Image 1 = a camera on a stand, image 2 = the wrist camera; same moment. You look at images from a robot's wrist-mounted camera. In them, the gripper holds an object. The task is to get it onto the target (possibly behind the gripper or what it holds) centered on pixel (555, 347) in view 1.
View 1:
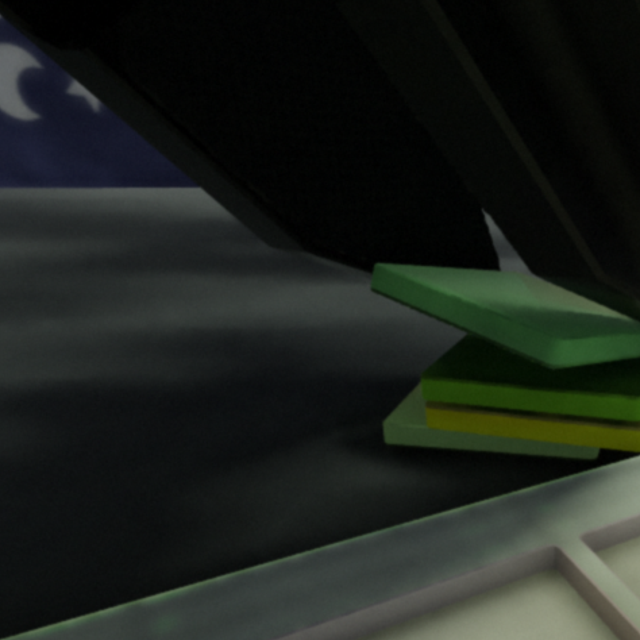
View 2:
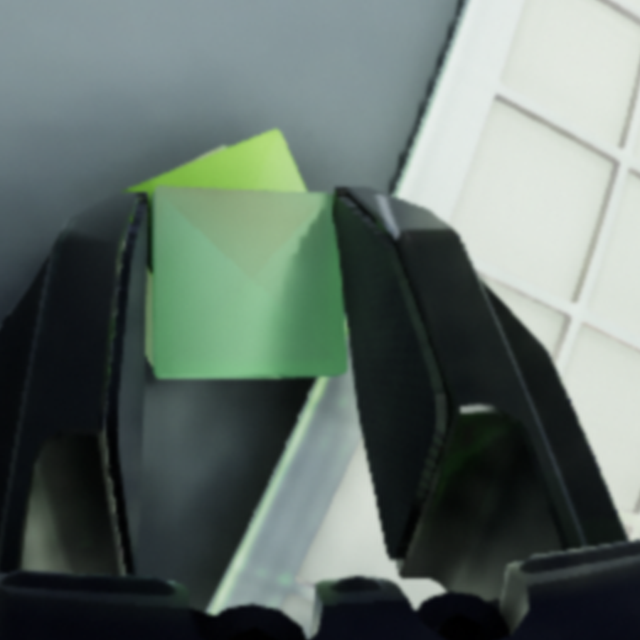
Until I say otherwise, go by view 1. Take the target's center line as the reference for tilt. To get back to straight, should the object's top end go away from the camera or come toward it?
Toward
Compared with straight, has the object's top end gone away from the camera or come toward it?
Away
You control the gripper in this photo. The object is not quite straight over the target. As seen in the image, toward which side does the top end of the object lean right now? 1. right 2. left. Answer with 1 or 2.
1
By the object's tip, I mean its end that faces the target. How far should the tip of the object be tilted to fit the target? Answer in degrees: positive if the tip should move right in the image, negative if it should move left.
+13.5°
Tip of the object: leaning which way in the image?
Left
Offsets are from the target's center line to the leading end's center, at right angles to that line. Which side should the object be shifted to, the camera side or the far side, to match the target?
The far side, 6.0 mm.
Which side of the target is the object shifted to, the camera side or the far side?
The camera side, 6.0 mm.
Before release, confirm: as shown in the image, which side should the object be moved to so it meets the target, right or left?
Right
